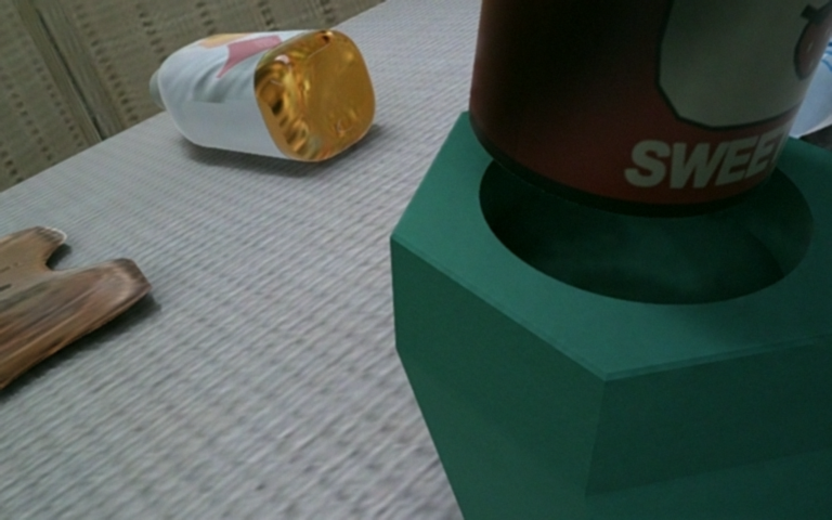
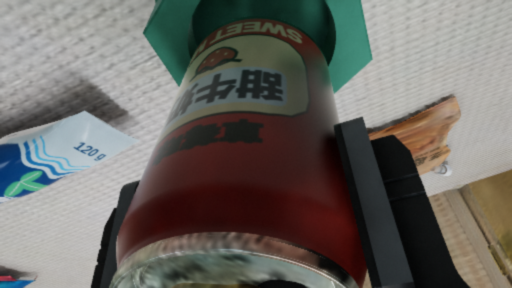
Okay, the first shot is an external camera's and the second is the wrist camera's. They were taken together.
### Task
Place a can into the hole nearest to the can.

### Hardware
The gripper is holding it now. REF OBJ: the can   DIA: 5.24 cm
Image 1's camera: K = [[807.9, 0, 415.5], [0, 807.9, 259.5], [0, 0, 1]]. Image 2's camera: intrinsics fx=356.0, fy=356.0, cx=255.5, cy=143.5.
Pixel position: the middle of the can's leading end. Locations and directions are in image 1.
(617, 128)
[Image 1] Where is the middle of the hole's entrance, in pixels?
(640, 197)
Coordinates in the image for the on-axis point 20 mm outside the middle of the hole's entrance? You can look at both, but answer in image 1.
(659, 89)
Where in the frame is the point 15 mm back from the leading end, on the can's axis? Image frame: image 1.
(638, 48)
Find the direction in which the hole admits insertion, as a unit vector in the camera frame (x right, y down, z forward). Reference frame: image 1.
[0.02, 0.78, 0.63]
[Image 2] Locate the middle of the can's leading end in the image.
(258, 84)
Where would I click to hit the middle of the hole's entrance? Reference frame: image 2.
(261, 47)
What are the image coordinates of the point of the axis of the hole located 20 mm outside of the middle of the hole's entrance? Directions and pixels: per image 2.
(264, 77)
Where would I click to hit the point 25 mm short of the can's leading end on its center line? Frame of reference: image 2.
(254, 123)
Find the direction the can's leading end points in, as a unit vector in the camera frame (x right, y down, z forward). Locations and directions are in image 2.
[0.06, -0.64, 0.76]
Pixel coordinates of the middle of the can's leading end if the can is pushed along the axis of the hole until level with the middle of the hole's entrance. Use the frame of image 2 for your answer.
(258, 74)
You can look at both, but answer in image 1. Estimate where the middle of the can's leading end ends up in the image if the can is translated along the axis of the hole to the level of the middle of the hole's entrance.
(612, 162)
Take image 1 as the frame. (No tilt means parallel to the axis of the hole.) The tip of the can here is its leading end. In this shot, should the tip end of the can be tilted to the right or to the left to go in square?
It should be tilted to the right.
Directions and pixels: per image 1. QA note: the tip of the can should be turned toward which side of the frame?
Right
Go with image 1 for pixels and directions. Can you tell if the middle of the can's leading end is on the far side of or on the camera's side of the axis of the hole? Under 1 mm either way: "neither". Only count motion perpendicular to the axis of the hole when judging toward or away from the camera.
Far side
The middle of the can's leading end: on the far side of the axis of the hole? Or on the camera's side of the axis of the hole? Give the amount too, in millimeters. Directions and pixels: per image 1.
10 mm to the far side
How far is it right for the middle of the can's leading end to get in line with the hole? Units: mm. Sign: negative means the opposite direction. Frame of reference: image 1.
+6
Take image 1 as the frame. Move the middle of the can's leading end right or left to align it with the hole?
Right
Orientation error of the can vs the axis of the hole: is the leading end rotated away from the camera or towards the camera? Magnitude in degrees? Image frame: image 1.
0.4° away
